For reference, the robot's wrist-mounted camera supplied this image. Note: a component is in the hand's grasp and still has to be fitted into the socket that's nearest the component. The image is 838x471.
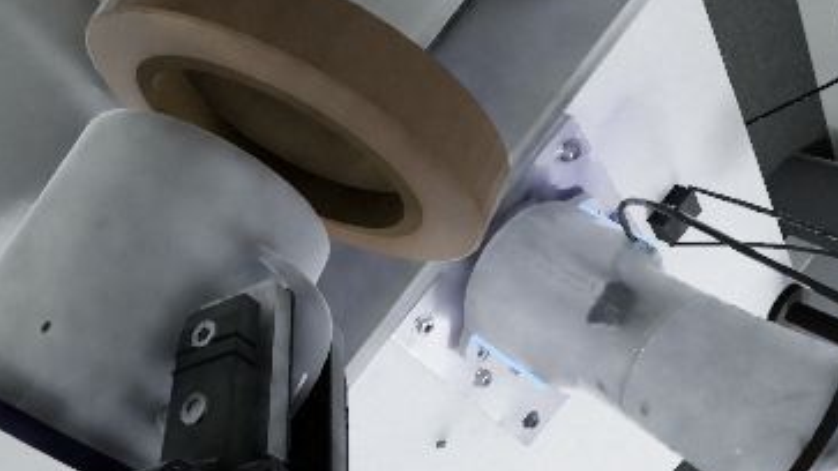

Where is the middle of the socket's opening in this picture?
(275, 157)
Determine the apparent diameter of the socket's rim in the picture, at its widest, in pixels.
285 px
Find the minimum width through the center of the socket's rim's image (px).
87 px
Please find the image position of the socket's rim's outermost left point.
(152, 86)
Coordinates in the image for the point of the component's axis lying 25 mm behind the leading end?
(173, 256)
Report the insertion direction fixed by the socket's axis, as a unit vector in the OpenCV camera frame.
[0.47, -0.86, 0.23]
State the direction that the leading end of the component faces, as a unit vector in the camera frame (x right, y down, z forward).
[0.44, -0.83, 0.33]
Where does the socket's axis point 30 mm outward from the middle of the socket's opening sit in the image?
(226, 244)
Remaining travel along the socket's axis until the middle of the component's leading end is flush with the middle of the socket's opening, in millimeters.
15.0 mm
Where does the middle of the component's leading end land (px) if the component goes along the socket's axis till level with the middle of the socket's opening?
(238, 145)
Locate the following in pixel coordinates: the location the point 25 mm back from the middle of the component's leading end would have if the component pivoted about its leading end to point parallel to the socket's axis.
(173, 258)
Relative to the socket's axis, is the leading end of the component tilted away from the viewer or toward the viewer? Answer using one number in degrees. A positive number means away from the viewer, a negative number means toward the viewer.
+6
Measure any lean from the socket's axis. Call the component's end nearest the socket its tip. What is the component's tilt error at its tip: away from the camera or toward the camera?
The tip is off by 6° away from the camera.
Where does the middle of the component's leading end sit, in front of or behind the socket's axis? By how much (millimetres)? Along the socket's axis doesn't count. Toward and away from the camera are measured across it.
Can't tell exactly from this view: somewhere between 2.0 mm behind and 12.0 mm behind. I'd look again from closer, or from another side.
